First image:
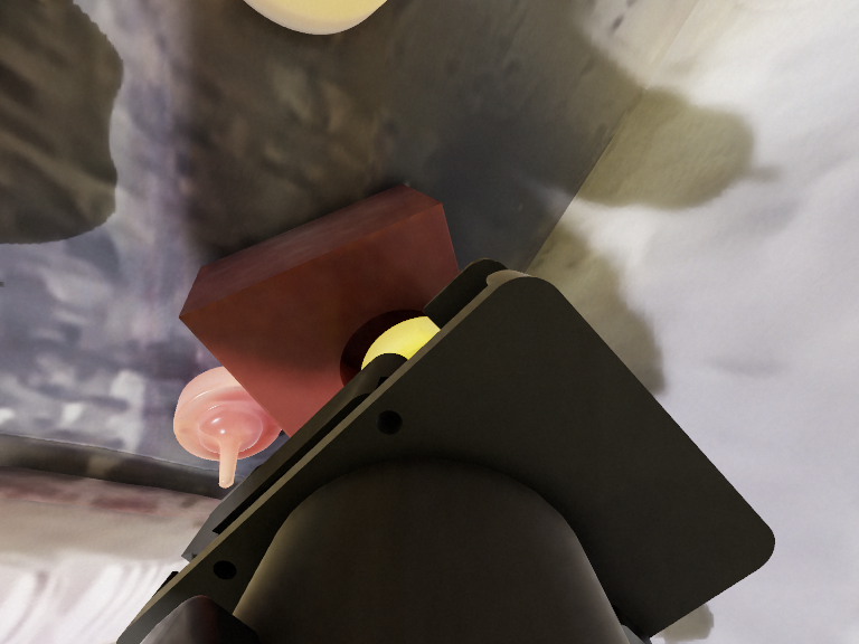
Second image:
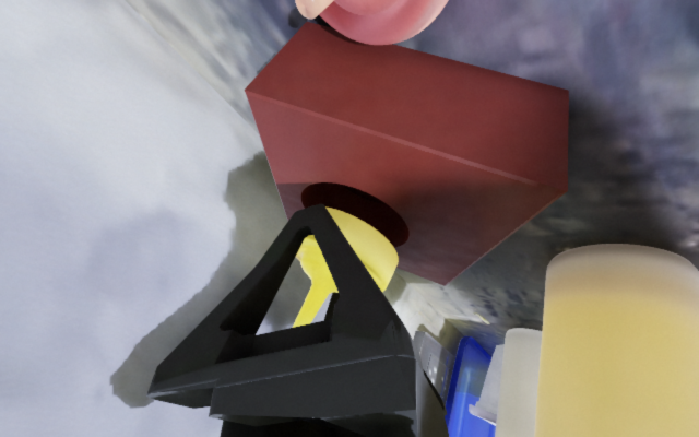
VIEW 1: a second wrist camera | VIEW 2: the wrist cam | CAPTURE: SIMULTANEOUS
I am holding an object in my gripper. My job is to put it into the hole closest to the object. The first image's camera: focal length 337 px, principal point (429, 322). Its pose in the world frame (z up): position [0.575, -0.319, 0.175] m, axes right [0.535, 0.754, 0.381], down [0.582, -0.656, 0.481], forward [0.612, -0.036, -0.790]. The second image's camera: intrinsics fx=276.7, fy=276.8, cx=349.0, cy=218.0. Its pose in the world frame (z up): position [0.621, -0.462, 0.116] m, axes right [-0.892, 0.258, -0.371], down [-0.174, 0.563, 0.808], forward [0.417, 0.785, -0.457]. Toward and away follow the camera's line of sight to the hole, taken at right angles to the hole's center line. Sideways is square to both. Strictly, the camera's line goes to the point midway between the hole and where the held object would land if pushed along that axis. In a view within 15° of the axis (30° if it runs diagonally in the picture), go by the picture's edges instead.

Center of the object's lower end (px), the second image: (347, 240)
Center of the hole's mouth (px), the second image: (352, 219)
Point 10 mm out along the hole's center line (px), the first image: (405, 375)
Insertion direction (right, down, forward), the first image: [-0.38, -0.48, 0.79]
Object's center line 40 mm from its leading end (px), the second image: (308, 310)
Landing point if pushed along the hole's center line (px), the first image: (411, 355)
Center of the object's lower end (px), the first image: (417, 365)
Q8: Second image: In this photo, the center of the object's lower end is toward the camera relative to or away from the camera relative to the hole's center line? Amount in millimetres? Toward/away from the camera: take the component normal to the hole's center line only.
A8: Away, 6.7 mm
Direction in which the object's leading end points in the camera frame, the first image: [-0.37, -0.55, 0.75]
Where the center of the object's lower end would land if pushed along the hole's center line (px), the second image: (354, 226)
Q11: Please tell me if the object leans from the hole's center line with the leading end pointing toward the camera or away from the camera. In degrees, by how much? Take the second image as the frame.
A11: Away, 1 deg
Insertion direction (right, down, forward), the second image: [0.37, -0.81, 0.46]
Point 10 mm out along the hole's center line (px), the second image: (345, 235)
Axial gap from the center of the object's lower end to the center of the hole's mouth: 9.1 mm
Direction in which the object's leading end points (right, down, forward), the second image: [0.44, -0.76, 0.48]
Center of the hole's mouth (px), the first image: (399, 363)
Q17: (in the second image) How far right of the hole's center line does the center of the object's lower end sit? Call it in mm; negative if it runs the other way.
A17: 2.0
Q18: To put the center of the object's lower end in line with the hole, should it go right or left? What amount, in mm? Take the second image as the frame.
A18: Left, 2.0 mm
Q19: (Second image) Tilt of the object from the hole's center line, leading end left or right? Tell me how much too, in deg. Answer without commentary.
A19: Right, 5 deg
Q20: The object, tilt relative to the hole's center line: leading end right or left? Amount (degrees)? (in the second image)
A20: Right, 5 deg
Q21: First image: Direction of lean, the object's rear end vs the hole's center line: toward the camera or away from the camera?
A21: Away
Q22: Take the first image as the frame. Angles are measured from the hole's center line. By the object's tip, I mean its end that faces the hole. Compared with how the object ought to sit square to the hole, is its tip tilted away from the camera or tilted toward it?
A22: Toward it
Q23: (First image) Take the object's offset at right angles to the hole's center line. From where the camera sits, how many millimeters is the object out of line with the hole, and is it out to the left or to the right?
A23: 7.0 mm, to the right
